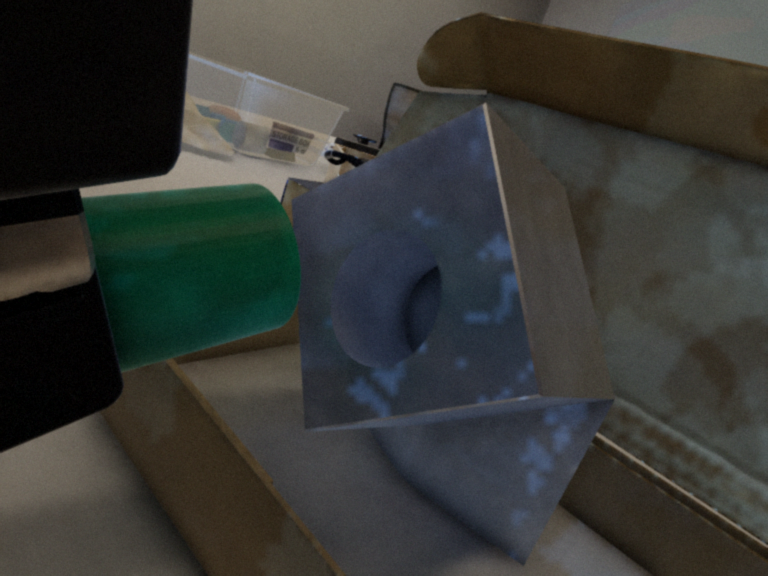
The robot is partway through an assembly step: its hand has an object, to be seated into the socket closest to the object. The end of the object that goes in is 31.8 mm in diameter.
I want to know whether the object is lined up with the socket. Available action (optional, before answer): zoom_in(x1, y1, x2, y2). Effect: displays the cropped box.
zoom_in(130, 70, 590, 530)
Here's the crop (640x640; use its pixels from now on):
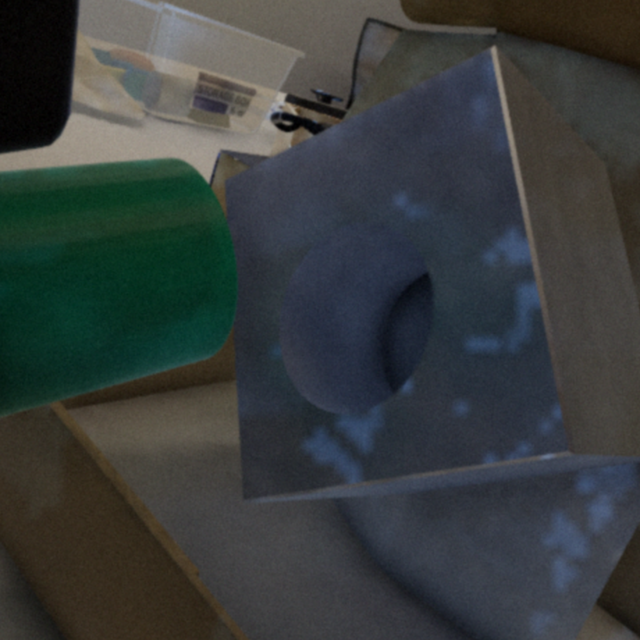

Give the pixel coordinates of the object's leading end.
[186, 260]

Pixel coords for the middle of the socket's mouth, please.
[350, 316]

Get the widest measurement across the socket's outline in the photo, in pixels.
195

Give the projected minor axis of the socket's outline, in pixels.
149

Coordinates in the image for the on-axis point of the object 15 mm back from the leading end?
[92, 276]

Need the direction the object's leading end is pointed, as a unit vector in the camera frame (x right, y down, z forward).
[0.75, -0.20, 0.63]

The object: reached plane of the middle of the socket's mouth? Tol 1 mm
no

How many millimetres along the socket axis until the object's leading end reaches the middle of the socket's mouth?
23.1 mm

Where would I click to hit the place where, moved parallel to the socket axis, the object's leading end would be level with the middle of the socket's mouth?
[283, 288]

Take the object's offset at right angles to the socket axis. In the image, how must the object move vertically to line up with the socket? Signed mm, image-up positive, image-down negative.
-1.4 mm

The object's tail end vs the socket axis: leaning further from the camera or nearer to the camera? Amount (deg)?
9° further

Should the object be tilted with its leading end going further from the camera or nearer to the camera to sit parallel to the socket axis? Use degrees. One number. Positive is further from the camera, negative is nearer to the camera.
9

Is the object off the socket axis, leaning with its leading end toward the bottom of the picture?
no

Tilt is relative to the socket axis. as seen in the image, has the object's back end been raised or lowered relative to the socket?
it's been lowered.

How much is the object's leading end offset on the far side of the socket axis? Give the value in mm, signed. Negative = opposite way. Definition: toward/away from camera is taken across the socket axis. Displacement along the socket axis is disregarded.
16.7

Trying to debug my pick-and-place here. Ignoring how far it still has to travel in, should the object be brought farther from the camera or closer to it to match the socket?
Closer

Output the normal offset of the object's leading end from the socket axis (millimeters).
16.8
